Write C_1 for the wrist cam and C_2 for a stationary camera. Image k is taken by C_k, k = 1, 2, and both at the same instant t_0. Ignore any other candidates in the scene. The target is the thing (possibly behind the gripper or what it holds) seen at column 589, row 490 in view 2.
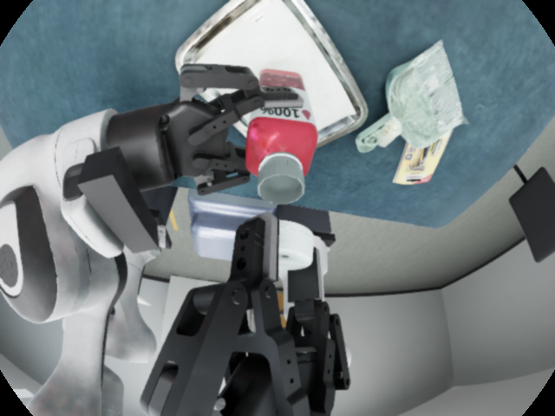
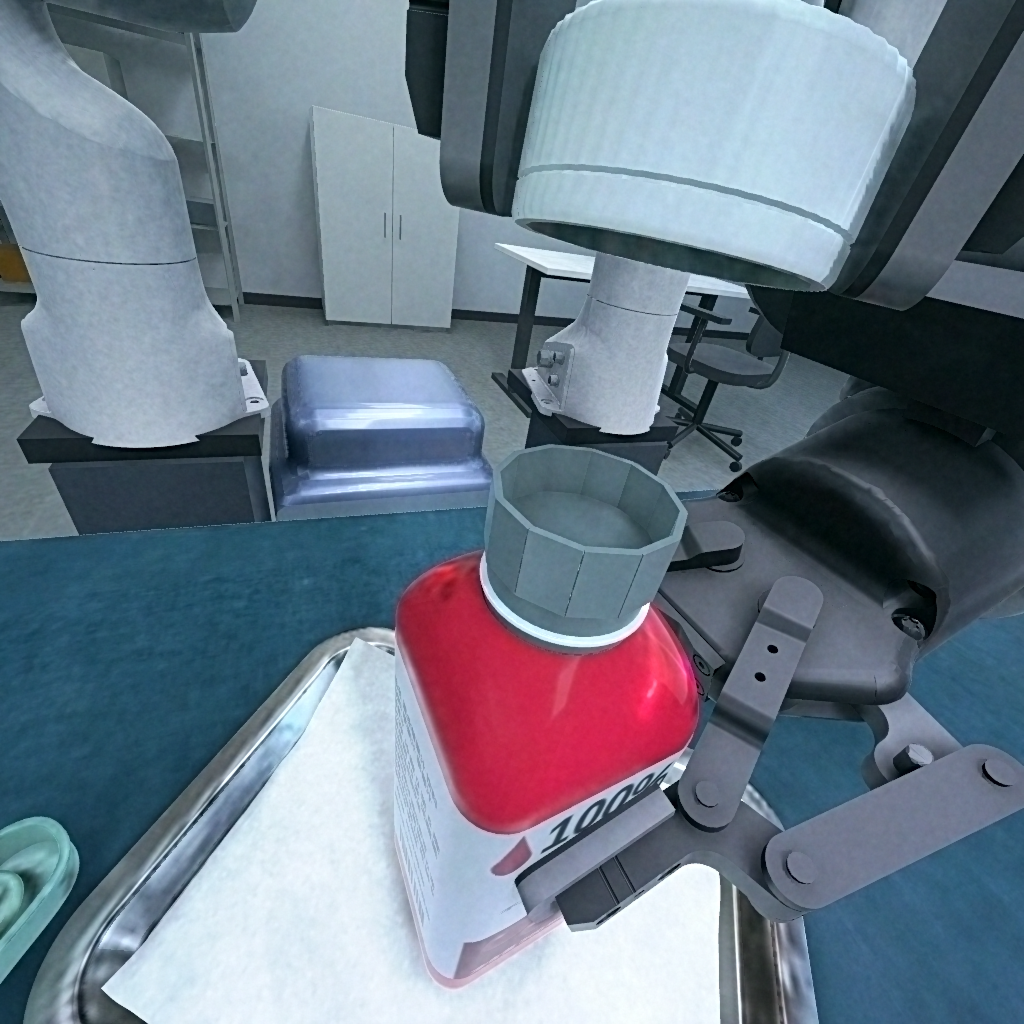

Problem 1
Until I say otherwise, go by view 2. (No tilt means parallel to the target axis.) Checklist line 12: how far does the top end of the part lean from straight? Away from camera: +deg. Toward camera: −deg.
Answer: 7.5°
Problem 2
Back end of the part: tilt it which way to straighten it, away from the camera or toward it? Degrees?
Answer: Toward the camera, 7.5°
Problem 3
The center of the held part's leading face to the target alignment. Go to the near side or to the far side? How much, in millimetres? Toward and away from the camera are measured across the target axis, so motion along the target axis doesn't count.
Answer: 0 mm
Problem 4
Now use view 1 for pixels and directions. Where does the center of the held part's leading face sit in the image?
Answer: [281, 235]
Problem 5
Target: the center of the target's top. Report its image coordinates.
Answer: [281, 190]
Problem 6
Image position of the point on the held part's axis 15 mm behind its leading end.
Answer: [279, 257]
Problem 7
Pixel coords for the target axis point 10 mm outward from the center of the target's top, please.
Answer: [281, 201]
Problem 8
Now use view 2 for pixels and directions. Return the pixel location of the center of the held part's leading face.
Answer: [661, 256]
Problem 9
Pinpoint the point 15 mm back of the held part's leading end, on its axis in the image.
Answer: [706, 114]
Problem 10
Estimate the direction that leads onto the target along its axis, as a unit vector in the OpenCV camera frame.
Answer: [-0.16, 0.81, 0.56]
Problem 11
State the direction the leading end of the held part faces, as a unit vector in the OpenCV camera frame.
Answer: [-0.20, 0.87, 0.45]
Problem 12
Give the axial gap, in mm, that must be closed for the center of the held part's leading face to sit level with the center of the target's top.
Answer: 37 mm
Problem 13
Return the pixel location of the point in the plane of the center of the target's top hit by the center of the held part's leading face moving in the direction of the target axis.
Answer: [590, 491]
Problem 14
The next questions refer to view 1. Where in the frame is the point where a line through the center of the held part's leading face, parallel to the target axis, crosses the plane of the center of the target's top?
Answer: [281, 190]
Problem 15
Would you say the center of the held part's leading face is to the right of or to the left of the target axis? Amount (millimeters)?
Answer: 0 mm
